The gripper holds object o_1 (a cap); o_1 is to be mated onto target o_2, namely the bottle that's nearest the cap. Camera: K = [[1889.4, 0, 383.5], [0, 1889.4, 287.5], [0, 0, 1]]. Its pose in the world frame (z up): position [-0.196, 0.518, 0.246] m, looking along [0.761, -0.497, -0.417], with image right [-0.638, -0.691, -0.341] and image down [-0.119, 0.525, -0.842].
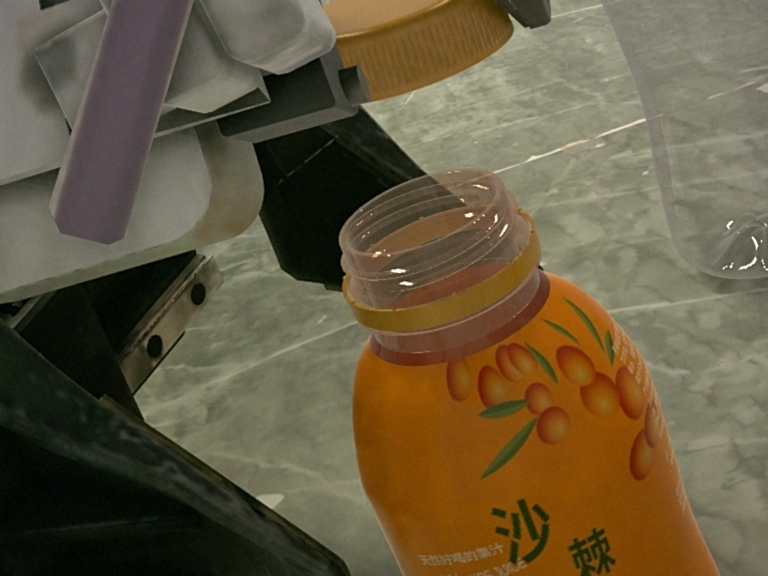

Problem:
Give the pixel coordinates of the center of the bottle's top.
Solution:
(420, 210)

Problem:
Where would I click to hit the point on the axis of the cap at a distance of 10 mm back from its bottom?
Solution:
(394, 12)

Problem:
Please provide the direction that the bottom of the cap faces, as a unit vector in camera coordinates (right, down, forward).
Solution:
[0.32, 0.88, 0.35]

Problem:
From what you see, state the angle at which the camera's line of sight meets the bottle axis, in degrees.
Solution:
67.1°

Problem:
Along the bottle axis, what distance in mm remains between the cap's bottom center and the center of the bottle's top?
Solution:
29.7 mm

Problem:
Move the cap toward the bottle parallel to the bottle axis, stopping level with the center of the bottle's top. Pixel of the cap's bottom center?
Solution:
(462, 198)

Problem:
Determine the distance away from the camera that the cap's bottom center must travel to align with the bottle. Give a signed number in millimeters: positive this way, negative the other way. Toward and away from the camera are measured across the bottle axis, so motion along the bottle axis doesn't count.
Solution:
1.6

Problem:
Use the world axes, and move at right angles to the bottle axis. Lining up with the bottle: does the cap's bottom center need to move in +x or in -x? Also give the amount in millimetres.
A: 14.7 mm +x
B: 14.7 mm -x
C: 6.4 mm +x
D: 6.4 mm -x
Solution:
C

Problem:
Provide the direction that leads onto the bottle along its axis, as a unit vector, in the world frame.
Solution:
[0.00, 0.00, -1.00]

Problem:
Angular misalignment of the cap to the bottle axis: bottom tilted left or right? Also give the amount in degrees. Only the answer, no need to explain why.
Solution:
left, 1.6°

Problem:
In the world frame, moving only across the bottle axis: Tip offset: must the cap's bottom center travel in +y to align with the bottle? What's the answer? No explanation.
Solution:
yes

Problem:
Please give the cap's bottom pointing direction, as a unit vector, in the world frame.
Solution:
[-0.05, 0.07, -1.00]

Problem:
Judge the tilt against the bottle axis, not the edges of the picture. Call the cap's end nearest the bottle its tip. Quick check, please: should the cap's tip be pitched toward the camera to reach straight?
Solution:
No

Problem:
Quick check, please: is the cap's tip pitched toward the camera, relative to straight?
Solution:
Yes

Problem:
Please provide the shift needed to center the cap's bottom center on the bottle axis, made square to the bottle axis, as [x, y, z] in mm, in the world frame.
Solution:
[6.4, 6.0, 0.0]
